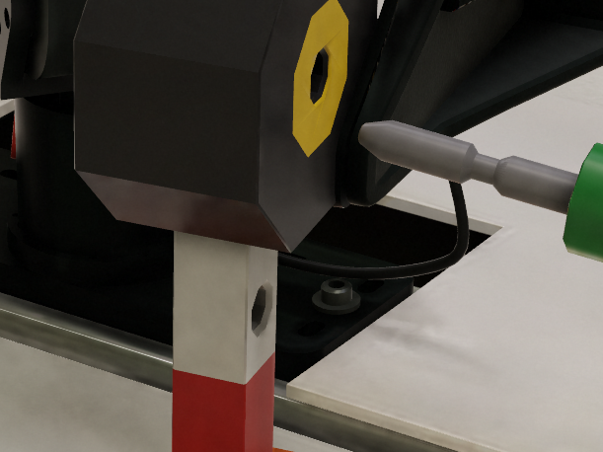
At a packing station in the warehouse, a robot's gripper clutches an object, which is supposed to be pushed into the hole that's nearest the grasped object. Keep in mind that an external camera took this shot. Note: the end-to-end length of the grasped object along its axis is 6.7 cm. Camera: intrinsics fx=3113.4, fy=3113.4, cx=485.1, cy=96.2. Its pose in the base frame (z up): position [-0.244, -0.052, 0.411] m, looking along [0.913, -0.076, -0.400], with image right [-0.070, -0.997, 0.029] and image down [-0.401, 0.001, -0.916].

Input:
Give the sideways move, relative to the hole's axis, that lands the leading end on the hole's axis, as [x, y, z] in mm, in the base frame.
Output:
[3.3, -1.4, 6.1]
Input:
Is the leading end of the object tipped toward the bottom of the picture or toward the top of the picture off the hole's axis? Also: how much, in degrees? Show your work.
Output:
Leading end at (360, 132)
30 mm back along its center line: (558, 190)
If it were straight, that would be at (561, 168)
The difference has a component of 22.4 px toward the bottom of the picture
At about 7.08 px/mm, that's 22.4 / 7.08 = 3.2 mm
Its rear end leans asin(3.2 / 30) = 6° that way, so its leading end points toward the top of the picture
Answer: up, 6 degrees
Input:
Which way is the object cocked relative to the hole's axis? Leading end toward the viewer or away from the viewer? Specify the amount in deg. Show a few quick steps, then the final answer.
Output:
If it were straight, the object would be seen about 73° from end-on
It's seen about 76° from end-on
Its rear end leans 76 - 73 = 3° away from the viewer, so its leading end points toward the viewer
Answer: toward, 3 degrees
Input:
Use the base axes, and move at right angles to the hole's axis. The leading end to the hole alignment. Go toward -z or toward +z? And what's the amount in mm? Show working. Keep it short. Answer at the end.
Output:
Move toward the bottom of the picture ≈ -7.0 mm, along [-0.39, 0.17, -0.90]
Move away from the viewer ≈ 0.6 mm, along [0.84, -0.33, -0.43]
z: -7.0 × -0.9 + 0.6 × -0.43 = 6.0 mm
Answer: +z, 6.0 mm
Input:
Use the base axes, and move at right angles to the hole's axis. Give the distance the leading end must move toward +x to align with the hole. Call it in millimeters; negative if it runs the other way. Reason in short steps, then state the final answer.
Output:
Move toward the bottom of the picture ≈ -7.0 mm, along [-0.39, 0.17, -0.90]
Move away from the viewer ≈ 0.6 mm, along [0.84, -0.33, -0.43]
x: -7.0 × -0.39 + 0.6 × 0.84 = 3.2 mm
Answer: 3.2
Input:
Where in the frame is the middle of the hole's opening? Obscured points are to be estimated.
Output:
(320, 76)
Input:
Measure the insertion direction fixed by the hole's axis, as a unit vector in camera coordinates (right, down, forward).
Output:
[-0.95, -0.16, 0.26]
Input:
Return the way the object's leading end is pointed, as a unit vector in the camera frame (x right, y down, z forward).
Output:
[-0.94, -0.27, 0.21]
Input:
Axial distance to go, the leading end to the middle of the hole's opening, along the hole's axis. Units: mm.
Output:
7.7 mm
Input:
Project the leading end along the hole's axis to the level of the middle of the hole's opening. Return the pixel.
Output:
(310, 123)
